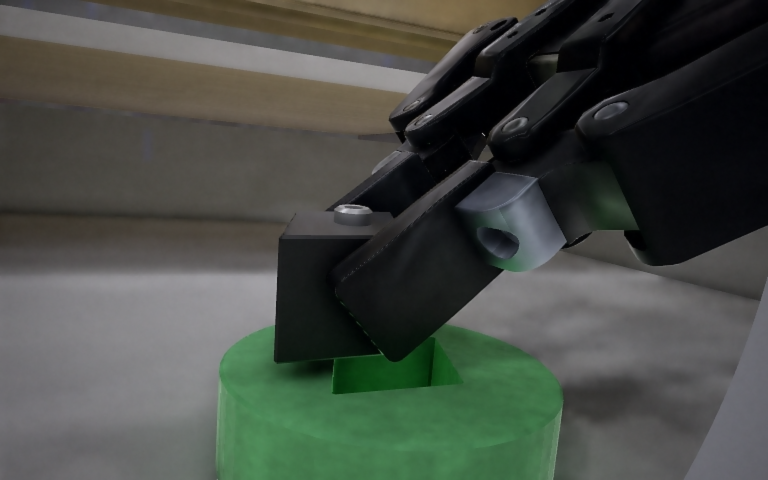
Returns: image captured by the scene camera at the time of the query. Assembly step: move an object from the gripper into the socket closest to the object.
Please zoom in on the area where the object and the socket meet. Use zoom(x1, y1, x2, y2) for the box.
zoom(90, 80, 490, 480)
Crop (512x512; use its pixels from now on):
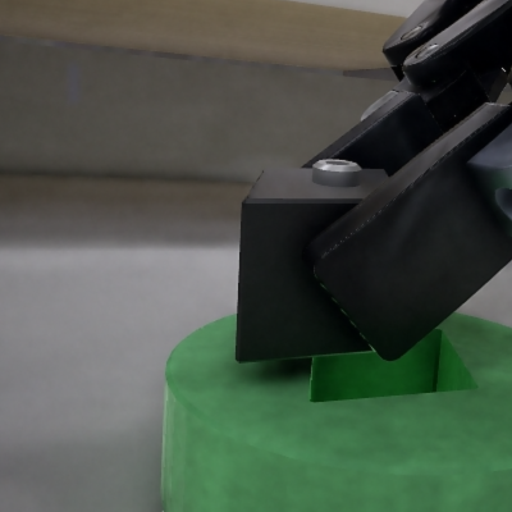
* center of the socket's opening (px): (385, 359)
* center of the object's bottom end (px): (315, 324)
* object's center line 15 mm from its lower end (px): (320, 239)
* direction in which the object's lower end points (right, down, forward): [-0.08, 0.97, 0.22]
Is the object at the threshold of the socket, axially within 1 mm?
no
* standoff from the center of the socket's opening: 4.9 mm
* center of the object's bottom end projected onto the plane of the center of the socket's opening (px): (313, 351)
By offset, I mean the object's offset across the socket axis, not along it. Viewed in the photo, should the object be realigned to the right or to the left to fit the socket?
Right
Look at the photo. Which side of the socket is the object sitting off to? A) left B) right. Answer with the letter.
A
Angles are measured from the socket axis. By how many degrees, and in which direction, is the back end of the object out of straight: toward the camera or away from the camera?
5°, toward the camera
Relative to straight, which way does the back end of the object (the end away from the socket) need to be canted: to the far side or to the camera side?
Far side
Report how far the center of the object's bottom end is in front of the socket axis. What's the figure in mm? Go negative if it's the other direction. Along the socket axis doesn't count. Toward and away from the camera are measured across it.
-1.4
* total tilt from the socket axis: 5 degrees
